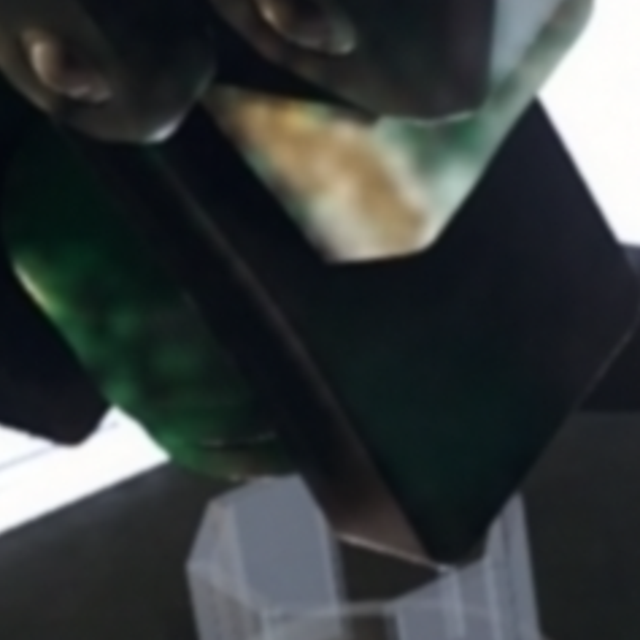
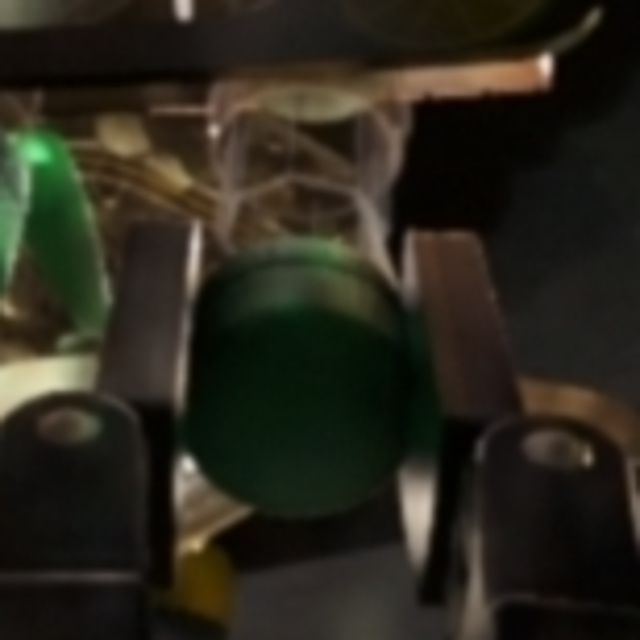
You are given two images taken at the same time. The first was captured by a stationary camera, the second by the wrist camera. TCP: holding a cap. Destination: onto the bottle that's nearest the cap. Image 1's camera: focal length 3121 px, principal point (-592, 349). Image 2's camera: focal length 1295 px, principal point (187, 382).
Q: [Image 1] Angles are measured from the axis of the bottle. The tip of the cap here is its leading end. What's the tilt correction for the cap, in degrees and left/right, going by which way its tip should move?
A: 18.8° left
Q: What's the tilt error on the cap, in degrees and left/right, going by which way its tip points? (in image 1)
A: 18.8° right
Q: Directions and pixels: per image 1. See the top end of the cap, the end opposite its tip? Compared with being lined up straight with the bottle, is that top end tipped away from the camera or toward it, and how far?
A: Toward the camera, 17.3 degrees.
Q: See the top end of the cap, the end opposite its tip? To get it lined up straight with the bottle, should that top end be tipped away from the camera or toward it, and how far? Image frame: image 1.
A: Away from the camera, 17.3 degrees.
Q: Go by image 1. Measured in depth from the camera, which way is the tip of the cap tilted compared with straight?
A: Away from the camera
